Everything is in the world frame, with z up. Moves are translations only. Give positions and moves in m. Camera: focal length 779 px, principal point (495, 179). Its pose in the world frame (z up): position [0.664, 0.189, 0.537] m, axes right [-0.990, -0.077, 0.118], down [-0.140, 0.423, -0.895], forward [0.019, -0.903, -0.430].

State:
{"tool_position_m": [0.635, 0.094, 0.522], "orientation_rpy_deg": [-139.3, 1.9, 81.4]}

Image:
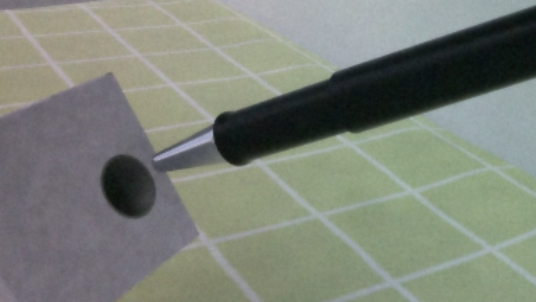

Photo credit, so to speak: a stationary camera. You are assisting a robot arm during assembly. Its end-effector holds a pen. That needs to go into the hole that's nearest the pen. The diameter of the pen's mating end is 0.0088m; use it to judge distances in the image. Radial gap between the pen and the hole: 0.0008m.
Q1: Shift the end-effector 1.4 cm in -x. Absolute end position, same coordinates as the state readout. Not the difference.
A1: [0.621, 0.094, 0.522]
